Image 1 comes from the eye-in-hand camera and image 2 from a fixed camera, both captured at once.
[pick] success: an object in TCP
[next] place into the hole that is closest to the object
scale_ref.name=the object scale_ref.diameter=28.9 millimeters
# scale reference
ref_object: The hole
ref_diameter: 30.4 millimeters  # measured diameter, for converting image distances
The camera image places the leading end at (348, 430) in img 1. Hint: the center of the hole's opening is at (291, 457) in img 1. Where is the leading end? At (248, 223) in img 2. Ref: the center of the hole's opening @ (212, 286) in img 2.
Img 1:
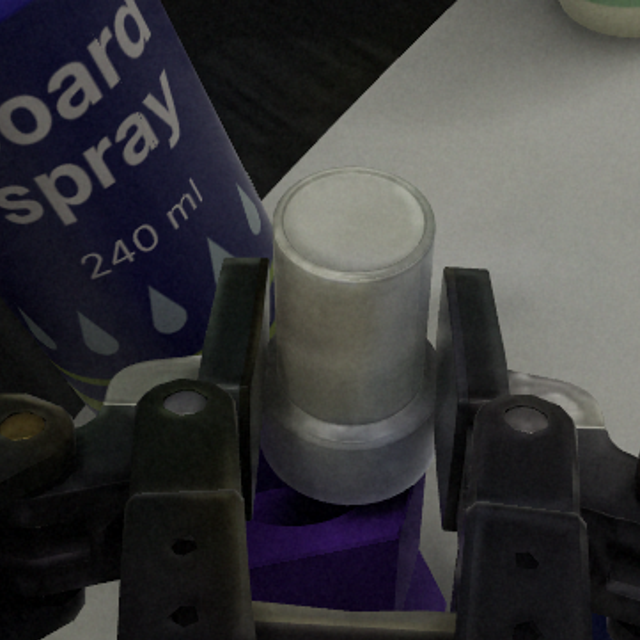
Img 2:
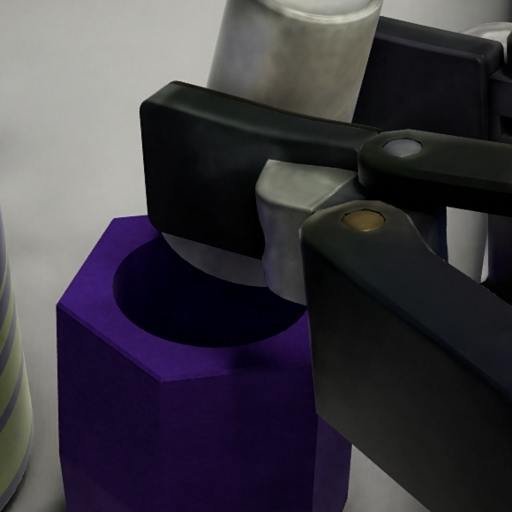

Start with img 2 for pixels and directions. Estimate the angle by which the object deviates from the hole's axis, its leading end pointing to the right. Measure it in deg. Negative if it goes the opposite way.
-8.9
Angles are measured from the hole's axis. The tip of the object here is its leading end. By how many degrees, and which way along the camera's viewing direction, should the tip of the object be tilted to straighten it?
6.0° toward the camera
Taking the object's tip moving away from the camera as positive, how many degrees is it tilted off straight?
6.0°
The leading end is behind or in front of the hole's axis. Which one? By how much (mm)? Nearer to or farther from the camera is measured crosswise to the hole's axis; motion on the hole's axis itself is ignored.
8 mm behind
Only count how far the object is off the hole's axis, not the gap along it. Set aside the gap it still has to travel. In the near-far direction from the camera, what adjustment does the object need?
Move it nearer the camera.
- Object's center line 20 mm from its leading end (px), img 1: (351, 350)
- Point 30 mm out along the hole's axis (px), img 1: (289, 312)
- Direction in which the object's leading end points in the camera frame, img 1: [0.01, 0.63, 0.77]
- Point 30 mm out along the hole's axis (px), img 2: (217, 117)
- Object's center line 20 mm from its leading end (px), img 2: (273, 122)
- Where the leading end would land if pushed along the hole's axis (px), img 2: (247, 257)
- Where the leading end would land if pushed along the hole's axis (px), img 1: (347, 458)
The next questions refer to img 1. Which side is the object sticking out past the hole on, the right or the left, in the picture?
right
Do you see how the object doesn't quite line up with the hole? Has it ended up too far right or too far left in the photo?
It's ended up too far right.
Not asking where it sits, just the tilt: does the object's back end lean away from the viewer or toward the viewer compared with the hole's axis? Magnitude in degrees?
10.7 degrees toward
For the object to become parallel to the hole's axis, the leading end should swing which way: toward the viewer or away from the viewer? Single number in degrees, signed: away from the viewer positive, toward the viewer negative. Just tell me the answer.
-10.7
